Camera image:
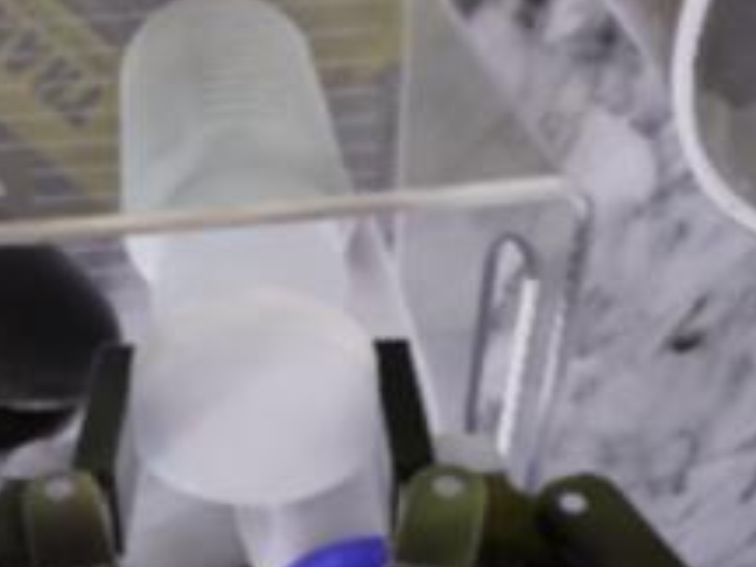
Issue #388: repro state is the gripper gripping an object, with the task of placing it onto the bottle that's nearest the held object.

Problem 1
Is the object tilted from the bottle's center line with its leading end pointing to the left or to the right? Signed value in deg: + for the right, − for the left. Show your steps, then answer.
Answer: Leading end at [254, 383]
10 mm back along its center line: [255, 421]
If it were straight, that would be at [260, 421]
The difference has a component of 4.9 px to the left
At about 5.63 px/mm, that's 4.9 / 5.63 = 0.9 mm
Its rear end leans asin(0.9 / 10) = 5° that way, so its leading end points to the right
Final answer: +5

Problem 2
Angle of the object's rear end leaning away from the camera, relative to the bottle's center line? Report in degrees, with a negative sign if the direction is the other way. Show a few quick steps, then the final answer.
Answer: Leading end at [254, 383]
10 mm back along its center line: [255, 421]
If it were straight, that would be at [260, 421]
The difference has a component of 0.8 px nearer to the camera
At about 3.78 px/mm, that's 0.8 / 3.78 = 0.2 mm
Its rear end leans asin(0.2 / 10) = 1° that way, so its leading end points further from the camera
Final answer: -1
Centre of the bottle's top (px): [250, 296]
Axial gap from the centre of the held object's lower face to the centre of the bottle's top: 25.2 mm
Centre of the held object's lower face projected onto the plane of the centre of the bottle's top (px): [241, 297]
